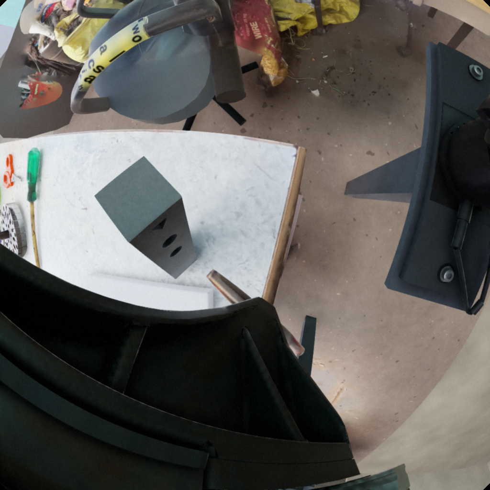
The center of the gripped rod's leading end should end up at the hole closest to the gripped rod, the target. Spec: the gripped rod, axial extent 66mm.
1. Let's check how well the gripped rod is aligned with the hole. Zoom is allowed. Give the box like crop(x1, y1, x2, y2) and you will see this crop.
crop(120, 190, 240, 310)
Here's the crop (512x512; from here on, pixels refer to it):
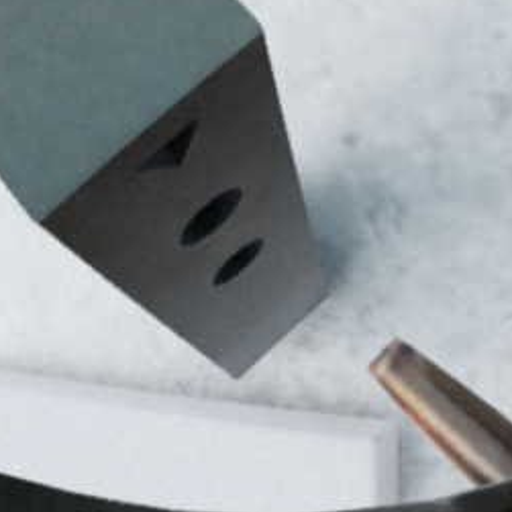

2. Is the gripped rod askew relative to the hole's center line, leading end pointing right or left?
Left

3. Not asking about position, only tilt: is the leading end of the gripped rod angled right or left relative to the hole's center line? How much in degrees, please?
4 degrees left

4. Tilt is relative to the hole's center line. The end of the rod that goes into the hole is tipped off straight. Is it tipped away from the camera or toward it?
toward

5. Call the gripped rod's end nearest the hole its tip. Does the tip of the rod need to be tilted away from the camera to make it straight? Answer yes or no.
yes

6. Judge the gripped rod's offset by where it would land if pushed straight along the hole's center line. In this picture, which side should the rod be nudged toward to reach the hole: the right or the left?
It should be nudged toward the left.

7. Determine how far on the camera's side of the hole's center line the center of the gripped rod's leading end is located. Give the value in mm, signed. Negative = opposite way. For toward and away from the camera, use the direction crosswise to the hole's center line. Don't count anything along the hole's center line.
+2

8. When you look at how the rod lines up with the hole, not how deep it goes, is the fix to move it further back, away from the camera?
Yes
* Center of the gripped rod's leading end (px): (380,352)
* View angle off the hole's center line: 72 degrees
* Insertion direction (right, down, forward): [-0.70, -0.71, 0.08]
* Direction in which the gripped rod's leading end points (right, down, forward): [-0.73, -0.68, -0.06]
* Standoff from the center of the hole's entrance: 26 mm
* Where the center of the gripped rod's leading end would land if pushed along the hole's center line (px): (232,191)
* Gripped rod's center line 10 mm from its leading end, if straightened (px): (441,415)
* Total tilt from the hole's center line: 8 degrees
